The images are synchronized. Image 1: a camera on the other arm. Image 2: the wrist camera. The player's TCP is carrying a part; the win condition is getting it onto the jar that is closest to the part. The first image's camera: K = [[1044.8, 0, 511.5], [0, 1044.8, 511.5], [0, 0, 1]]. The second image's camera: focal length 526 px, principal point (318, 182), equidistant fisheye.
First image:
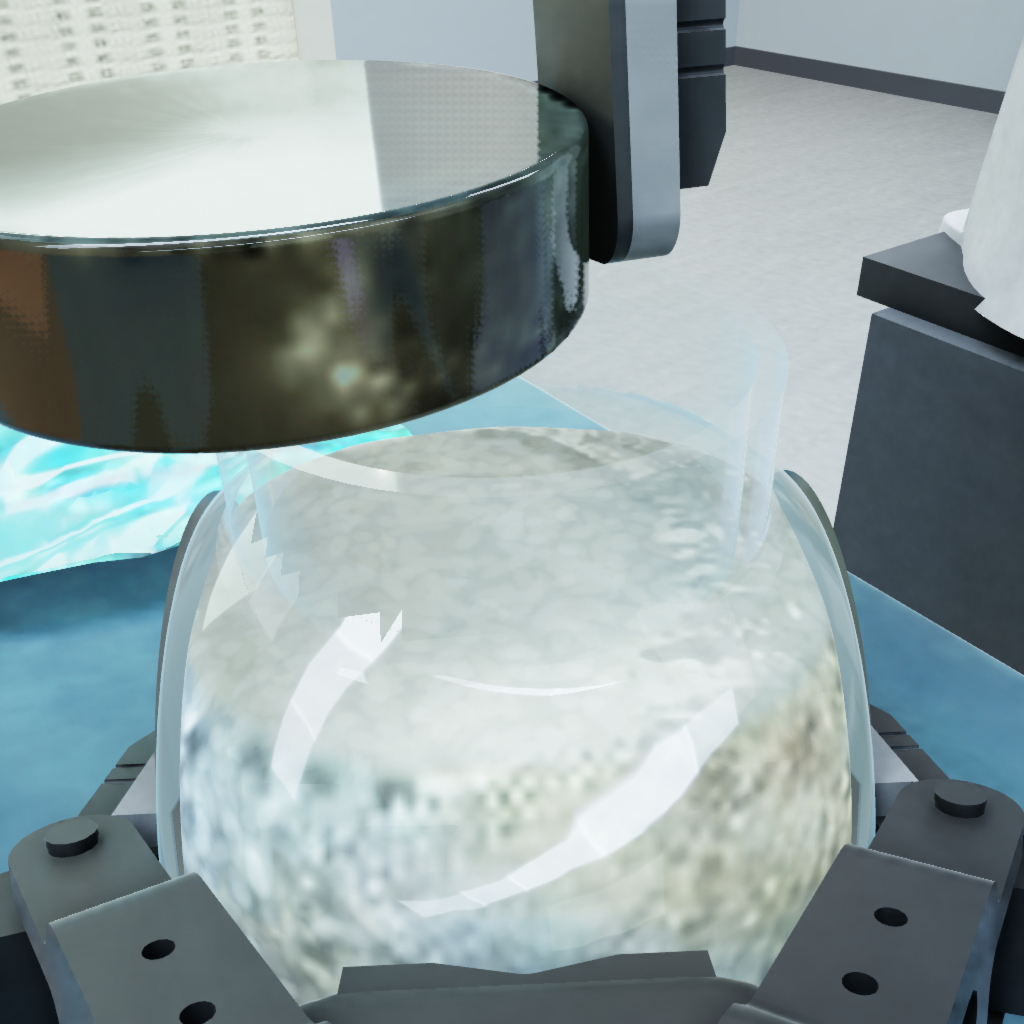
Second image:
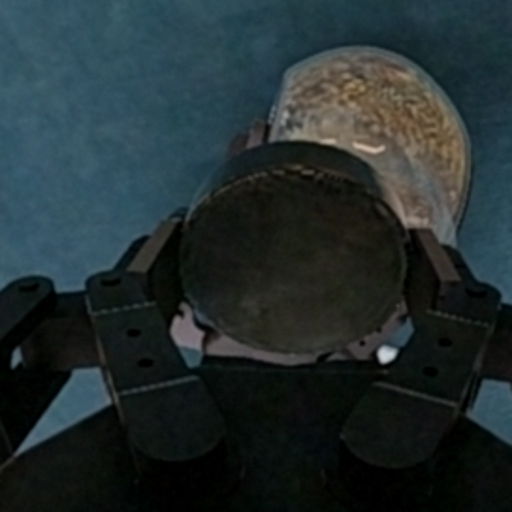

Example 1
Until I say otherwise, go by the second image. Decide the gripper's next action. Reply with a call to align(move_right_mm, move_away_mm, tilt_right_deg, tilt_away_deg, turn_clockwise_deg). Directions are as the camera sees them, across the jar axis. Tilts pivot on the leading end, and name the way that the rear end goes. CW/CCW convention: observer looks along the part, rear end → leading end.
align(20.0, 11.0, 1, 0, 0)
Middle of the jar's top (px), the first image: (495, 344)
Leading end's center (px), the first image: (276, 297)
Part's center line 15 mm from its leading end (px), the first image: (252, 151)
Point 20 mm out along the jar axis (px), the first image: (489, 148)
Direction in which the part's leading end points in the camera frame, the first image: [0.03, 0.83, 0.56]
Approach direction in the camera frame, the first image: [0.02, 0.84, 0.55]
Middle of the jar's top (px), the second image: (363, 255)
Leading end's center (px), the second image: (296, 239)
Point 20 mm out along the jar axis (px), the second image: (369, 295)
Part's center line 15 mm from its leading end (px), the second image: (294, 270)
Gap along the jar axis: 4.8 mm
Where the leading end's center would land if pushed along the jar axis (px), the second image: (296, 230)
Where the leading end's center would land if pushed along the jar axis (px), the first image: (282, 340)
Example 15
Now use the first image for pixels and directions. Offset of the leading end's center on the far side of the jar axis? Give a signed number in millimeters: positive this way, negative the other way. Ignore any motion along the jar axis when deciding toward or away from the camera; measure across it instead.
+5.1
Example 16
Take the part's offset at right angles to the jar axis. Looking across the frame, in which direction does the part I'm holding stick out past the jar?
To the left.
